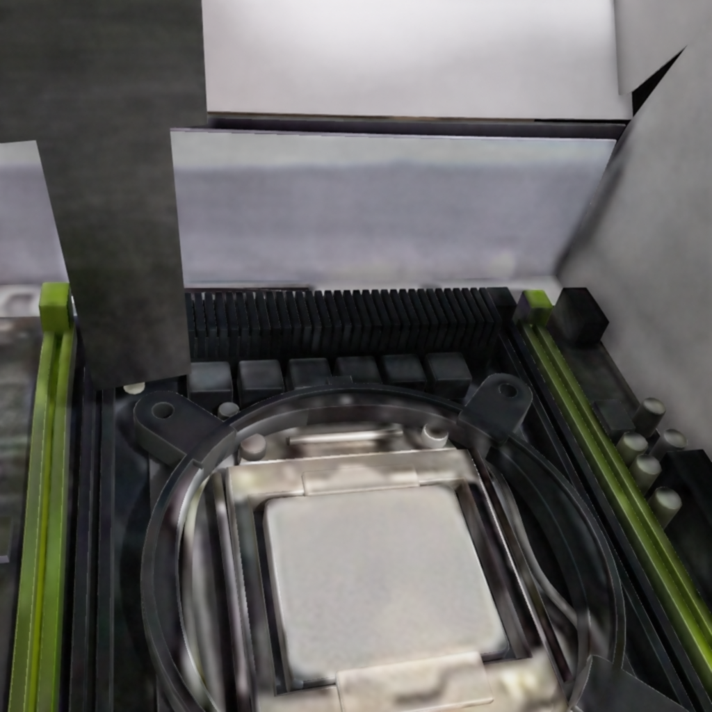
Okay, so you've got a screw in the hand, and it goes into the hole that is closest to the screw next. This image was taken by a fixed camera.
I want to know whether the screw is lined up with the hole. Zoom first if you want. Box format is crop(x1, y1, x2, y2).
crop(80, 360, 190, 470)
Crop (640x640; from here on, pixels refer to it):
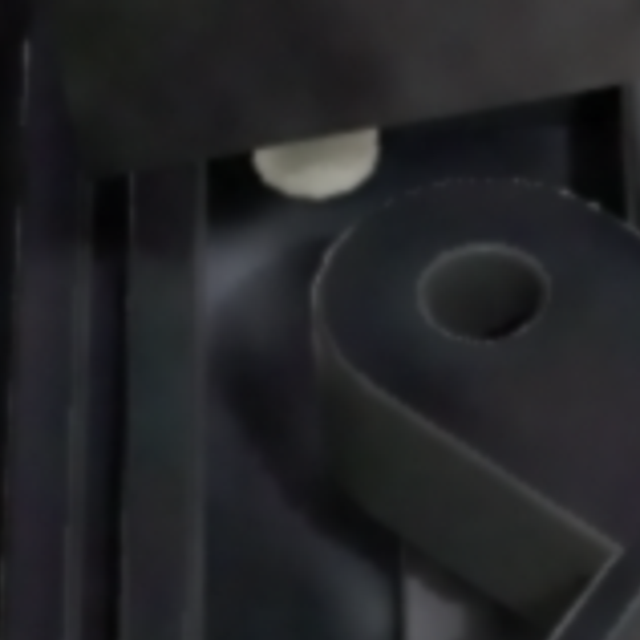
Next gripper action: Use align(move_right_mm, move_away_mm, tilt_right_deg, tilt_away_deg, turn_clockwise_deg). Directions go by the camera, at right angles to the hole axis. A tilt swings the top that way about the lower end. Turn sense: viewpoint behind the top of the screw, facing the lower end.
align(5.4, 2.7, 0, 1, 0)
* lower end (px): (316, 161)
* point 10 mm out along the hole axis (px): (479, 97)
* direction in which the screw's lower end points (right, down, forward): [-0.16, 0.71, 0.69]
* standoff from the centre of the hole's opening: 10.0 mm
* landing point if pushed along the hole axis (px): (327, 358)
